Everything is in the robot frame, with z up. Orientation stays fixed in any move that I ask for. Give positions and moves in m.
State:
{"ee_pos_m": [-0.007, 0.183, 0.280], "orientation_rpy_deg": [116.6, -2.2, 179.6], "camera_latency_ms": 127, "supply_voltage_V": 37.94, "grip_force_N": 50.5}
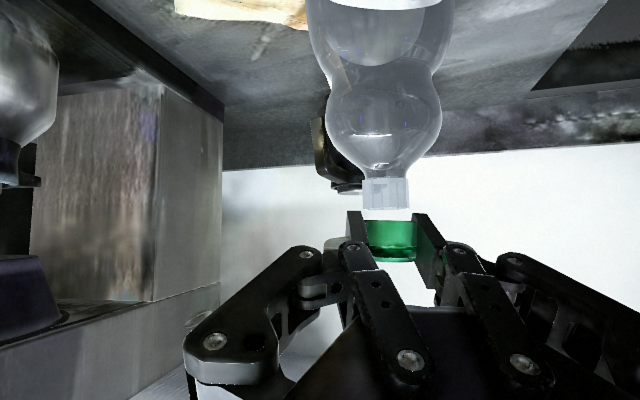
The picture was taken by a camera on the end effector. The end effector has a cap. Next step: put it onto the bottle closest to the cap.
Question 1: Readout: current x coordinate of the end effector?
-0.007 m
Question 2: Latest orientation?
[116.6, -2.2, 179.6]
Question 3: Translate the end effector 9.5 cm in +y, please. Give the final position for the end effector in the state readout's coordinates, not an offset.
[-0.007, 0.278, 0.280]
